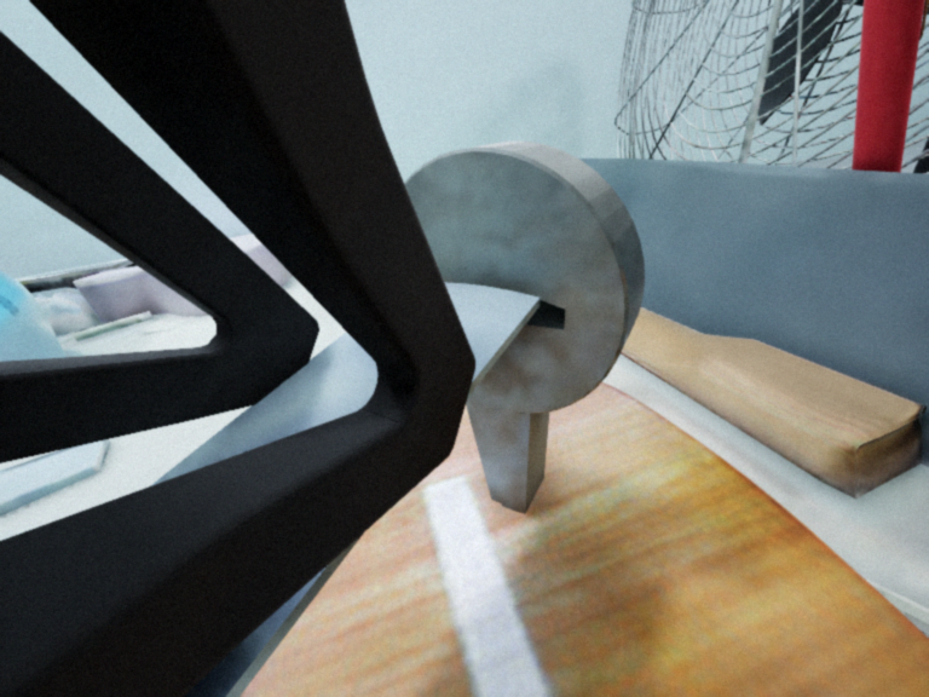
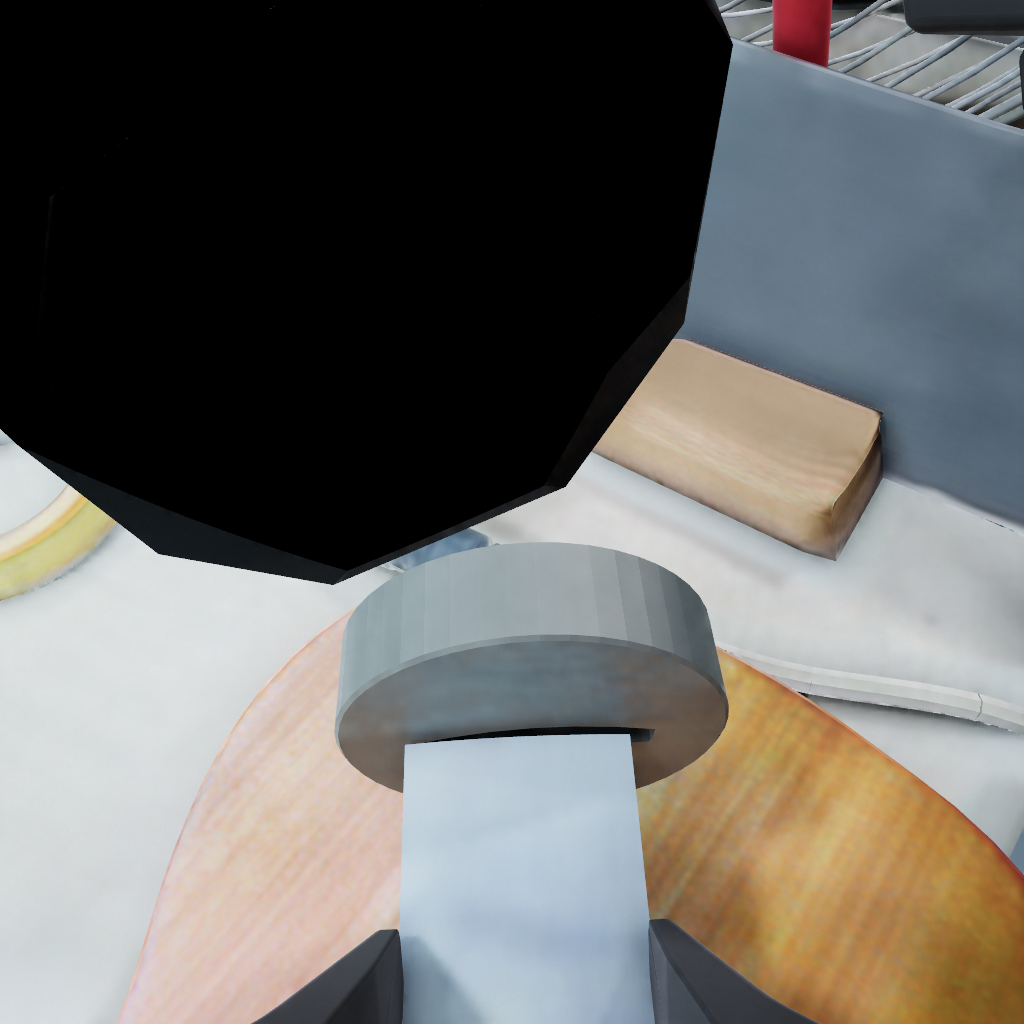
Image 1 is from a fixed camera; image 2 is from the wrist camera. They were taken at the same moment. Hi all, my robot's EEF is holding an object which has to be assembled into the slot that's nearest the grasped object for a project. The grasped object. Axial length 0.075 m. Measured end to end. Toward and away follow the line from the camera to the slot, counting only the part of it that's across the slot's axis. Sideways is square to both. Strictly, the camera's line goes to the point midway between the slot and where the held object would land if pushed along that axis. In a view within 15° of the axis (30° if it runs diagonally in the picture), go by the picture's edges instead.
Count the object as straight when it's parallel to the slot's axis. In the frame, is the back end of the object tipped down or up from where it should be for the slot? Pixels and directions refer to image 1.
down
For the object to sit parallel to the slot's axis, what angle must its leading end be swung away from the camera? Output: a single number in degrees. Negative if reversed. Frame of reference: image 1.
+6
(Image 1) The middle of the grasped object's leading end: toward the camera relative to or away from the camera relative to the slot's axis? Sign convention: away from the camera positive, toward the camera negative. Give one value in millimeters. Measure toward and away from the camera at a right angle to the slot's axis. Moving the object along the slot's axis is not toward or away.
+0.1
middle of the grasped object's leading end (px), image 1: [467, 290]
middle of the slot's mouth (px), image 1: [481, 303]
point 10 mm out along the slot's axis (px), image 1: [456, 321]
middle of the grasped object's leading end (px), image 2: [517, 739]
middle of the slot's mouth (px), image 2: [532, 738]
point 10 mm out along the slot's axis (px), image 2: [536, 801]
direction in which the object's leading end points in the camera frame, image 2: [-0.03, -0.86, 0.50]
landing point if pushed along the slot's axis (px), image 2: [516, 730]
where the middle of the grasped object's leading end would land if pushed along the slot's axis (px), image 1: [470, 288]
